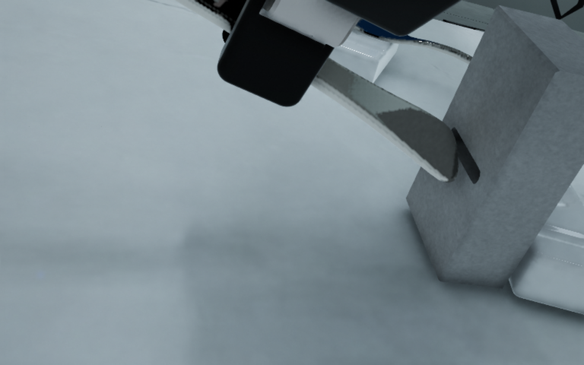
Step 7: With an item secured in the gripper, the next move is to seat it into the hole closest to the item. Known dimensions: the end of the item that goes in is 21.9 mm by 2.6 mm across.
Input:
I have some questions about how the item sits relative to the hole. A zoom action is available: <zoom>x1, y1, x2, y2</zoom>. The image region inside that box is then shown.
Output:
<zoom>260, 0, 520, 260</zoom>
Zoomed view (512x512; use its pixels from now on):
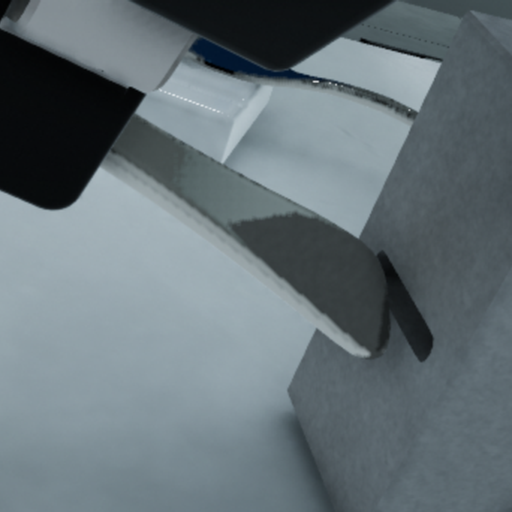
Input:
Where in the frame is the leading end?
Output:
(385, 314)
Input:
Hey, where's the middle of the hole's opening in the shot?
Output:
(400, 304)
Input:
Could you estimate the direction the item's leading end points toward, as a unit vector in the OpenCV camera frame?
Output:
[0.82, 0.44, 0.35]
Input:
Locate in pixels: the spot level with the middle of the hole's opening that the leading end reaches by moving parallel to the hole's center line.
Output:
(402, 317)
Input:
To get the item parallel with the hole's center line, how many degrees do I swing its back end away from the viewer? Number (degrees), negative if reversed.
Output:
6.0
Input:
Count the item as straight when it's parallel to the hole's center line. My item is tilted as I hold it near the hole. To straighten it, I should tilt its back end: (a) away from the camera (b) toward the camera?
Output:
a
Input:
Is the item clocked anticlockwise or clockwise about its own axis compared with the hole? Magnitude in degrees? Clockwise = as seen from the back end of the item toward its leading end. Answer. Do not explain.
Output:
16.8° clockwise
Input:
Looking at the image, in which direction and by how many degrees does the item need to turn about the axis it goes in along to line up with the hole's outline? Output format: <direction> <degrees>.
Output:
counterclockwise 16.8
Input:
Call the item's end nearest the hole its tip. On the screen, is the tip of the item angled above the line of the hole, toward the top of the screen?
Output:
No
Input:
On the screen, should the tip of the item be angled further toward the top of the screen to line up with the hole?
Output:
Yes
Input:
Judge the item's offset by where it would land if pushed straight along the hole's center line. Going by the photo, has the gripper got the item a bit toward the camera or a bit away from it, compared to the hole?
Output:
A bit toward the camera, 1.3 mm.
